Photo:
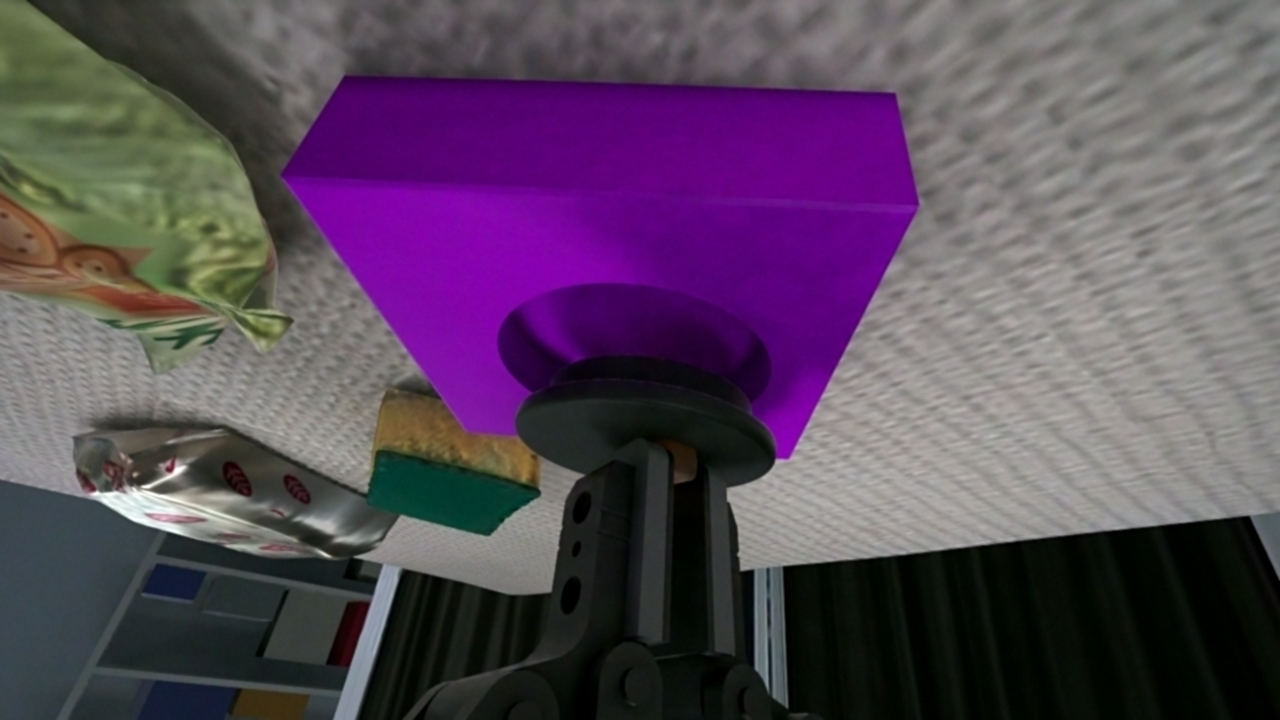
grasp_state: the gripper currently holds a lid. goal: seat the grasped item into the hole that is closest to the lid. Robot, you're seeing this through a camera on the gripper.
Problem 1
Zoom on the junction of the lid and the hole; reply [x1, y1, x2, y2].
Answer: [400, 100, 860, 560]
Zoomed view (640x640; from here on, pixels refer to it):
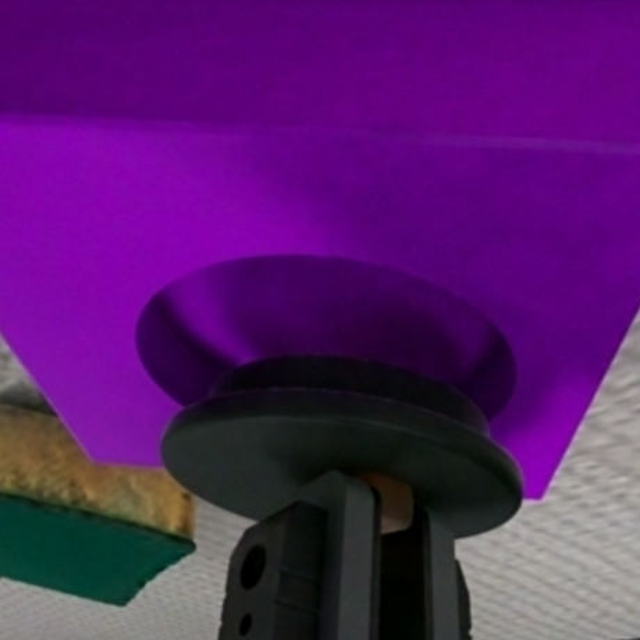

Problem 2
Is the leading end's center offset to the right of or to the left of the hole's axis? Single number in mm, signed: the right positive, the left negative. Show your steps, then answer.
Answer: Leading end at [347, 422], hole at [323, 374]
Gap along the axis ≈ 4.2 mm
Pushed straight in, it lands at [349, 400]
Its miss has a component of 28.5 px to the right
Scale that way ≈ 5.87 px/mm
Offset = 28.5 / 5.87 = 4.9 mm
So: 4.9

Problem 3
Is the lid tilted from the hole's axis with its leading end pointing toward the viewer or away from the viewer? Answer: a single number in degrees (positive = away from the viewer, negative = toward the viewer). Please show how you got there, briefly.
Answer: If it were straight, the lid would be seen about 63° from end-on
It's seen about 67° from end-on
Its tail end leans 67 - 63 = 4° away from the viewer, so its leading end points toward the viewer
So: -4

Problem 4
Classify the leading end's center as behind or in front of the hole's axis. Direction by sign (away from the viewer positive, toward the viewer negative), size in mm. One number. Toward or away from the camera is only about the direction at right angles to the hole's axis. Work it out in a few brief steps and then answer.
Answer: Leading end at [347, 422], hole at [323, 374]
Gap along the axis ≈ 4.2 mm
Pushed straight in, it lands at [349, 400]
Its miss has a component of 22.4 px away from the viewer
Scale that way ≈ 2.86 px/mm
Offset = 22.4 / 2.86 = 7.8 mm
So: 7.8

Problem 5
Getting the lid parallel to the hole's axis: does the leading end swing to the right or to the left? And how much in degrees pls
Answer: Left, 1 degree

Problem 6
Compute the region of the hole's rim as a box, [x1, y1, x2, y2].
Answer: [135, 254, 515, 454]

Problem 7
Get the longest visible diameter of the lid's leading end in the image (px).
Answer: 282 px

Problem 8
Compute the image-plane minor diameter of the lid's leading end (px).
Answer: 114 px

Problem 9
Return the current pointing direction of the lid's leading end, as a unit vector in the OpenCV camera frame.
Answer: [0.13, -0.88, 0.46]
